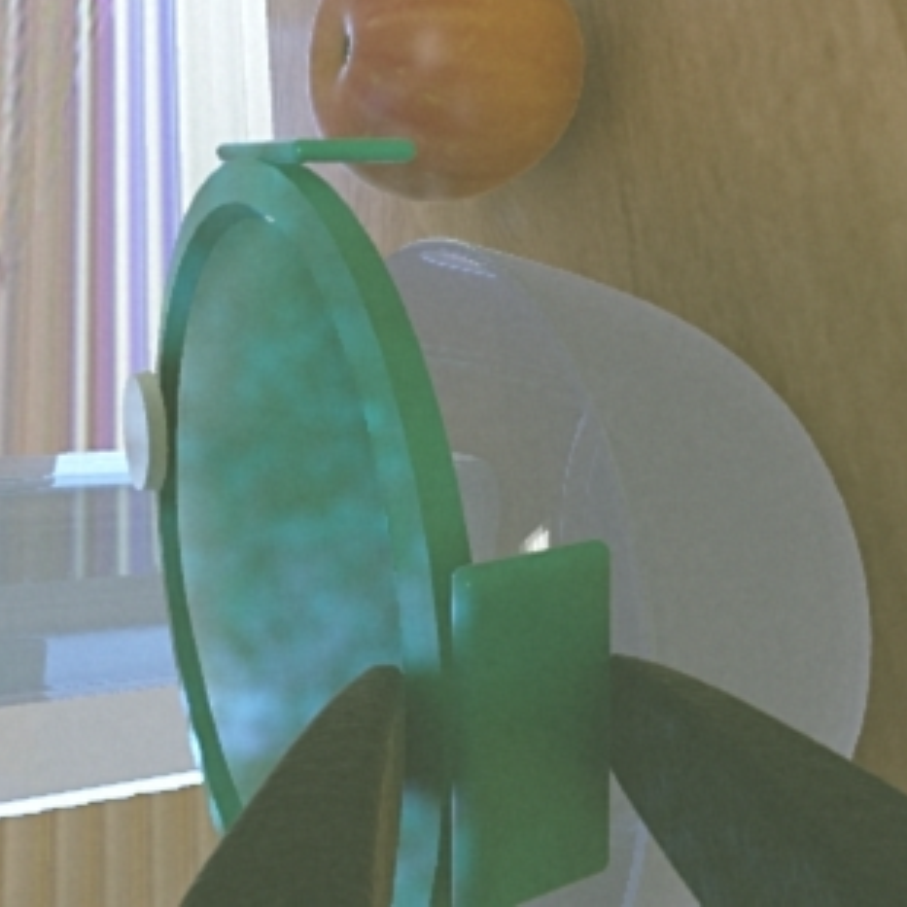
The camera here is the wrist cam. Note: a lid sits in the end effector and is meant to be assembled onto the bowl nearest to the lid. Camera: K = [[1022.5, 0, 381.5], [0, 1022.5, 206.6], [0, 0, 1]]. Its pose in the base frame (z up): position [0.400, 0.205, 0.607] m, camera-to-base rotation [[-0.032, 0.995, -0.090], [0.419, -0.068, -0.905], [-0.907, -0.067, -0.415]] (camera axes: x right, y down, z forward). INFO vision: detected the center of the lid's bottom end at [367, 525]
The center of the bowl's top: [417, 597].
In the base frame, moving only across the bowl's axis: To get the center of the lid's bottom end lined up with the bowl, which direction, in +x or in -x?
+x

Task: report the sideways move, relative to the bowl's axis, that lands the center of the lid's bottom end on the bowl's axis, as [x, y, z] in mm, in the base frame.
[13.3, 4.3, 0.0]

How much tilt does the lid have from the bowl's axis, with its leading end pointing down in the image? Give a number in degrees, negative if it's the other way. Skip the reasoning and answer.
-6

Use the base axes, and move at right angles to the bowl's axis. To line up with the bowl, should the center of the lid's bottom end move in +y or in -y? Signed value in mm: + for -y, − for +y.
-4.3

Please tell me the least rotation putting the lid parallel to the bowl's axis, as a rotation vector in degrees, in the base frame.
[1, -5, 0]

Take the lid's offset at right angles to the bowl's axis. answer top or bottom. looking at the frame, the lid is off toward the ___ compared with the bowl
top

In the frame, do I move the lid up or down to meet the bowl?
down

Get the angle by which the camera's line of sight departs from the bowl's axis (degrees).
64

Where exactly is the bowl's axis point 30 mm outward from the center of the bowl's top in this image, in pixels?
[269, 612]

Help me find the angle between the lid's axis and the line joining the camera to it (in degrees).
66

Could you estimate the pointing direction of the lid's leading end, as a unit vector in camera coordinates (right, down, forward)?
[0.90, -0.03, 0.44]

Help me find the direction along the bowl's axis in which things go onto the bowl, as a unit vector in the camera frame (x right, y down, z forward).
[0.91, 0.07, 0.42]

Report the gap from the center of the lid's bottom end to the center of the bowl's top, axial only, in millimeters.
9.2

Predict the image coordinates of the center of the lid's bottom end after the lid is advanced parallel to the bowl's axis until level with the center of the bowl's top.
[409, 522]
